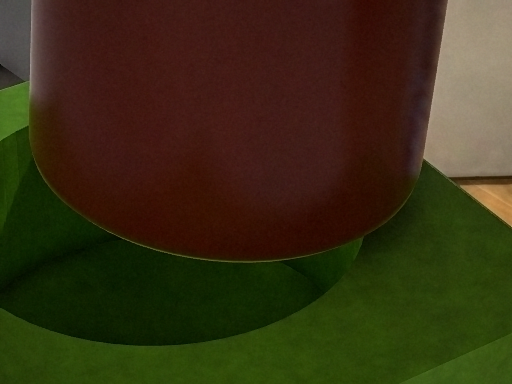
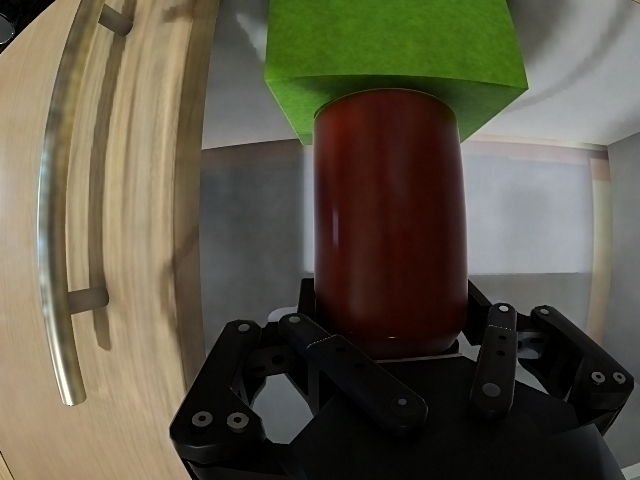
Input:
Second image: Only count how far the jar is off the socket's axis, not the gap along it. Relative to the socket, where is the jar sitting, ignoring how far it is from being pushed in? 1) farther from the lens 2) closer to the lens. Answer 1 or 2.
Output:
2

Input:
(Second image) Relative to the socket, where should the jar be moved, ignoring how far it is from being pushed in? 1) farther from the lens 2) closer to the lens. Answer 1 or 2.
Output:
1

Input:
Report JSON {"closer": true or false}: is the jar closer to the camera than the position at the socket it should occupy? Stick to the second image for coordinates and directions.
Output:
{"closer": true}

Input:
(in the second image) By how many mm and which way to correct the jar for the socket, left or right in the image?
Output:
0.9 mm left

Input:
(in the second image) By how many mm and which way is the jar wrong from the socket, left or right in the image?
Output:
0.9 mm right

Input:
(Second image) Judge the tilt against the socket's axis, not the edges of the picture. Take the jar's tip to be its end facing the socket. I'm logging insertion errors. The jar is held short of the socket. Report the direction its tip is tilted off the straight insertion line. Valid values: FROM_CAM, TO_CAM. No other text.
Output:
FROM_CAM

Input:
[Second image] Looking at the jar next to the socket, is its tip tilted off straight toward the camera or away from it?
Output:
Its tip is tilted off away from the camera.
